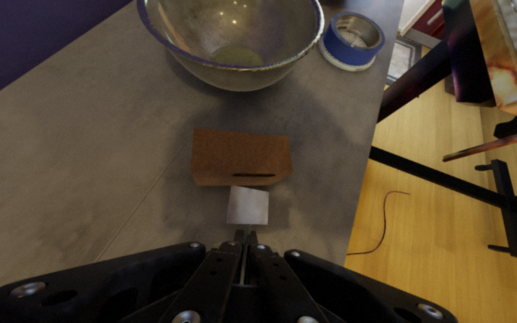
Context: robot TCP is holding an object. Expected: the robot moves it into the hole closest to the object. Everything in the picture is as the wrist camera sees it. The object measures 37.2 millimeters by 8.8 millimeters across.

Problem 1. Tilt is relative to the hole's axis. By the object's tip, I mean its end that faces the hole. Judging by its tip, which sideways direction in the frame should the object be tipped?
Left
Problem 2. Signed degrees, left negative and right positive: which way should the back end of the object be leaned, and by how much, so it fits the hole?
+8°
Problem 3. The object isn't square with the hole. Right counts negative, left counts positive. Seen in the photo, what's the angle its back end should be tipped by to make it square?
-8°
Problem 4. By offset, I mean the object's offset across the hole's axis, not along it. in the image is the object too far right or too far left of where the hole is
too far left
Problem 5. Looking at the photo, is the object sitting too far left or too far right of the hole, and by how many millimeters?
Too far left, 3 mm
